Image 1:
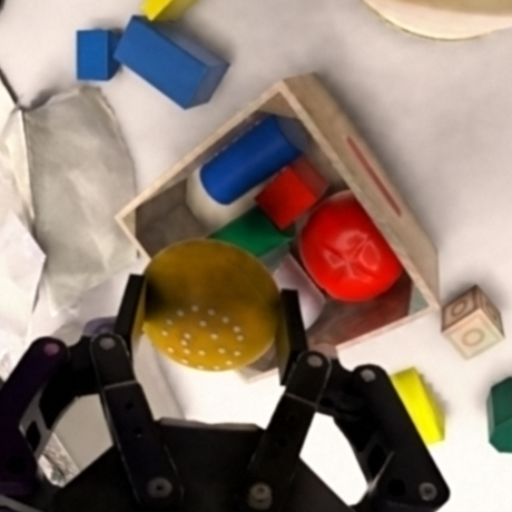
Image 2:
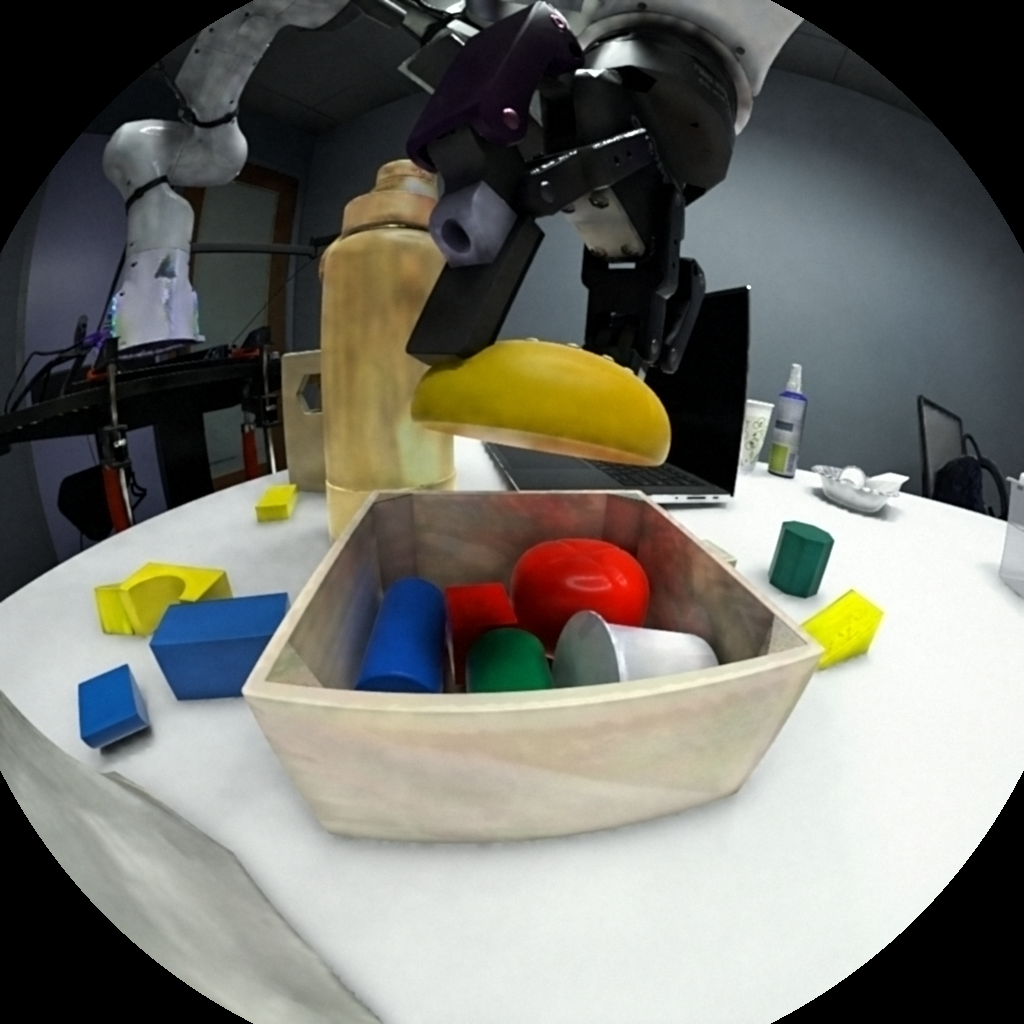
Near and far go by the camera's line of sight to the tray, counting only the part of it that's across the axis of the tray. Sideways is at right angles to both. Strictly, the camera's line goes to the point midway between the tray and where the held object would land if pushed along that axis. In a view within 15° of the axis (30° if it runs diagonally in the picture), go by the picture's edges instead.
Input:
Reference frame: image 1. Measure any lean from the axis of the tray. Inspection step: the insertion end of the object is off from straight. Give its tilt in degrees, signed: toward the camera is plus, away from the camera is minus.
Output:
-9°
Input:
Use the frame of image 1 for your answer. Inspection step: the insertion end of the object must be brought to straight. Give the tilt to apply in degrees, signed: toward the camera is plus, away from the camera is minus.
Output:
9°
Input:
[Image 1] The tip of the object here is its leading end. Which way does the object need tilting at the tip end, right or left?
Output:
Right
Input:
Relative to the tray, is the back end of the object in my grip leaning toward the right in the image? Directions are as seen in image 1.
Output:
Yes
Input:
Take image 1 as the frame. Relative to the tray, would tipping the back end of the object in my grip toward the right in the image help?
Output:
No
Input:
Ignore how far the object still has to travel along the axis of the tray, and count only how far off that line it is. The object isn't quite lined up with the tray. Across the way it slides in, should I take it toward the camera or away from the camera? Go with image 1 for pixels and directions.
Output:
toward
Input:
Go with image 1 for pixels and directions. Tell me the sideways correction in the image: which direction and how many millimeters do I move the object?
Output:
Right, 6.7 mm
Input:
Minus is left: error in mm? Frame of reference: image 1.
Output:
-6.7 mm
